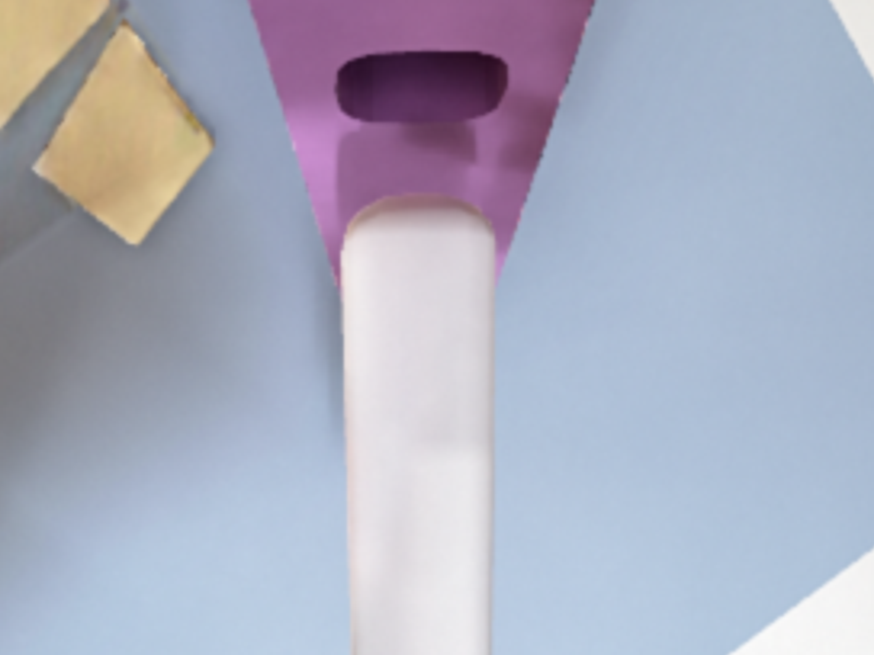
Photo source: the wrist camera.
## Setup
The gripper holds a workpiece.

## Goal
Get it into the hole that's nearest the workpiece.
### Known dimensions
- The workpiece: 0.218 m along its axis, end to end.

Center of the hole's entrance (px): (421, 90)
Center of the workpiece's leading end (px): (417, 197)
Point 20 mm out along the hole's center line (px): (422, 259)
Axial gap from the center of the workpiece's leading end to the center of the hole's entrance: 10.9 mm
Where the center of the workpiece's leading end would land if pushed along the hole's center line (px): (416, 108)

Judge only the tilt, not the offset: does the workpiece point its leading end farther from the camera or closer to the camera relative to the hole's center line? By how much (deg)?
Closer, 3°

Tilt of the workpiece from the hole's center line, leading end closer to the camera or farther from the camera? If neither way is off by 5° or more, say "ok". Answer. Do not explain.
ok

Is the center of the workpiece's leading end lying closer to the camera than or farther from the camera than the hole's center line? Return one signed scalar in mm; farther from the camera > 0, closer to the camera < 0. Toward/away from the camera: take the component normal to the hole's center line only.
3.8

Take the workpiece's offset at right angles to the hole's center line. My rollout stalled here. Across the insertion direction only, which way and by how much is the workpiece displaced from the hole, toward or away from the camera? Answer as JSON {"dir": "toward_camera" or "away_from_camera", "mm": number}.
{"dir": "away_from_camera", "mm": 3.8}
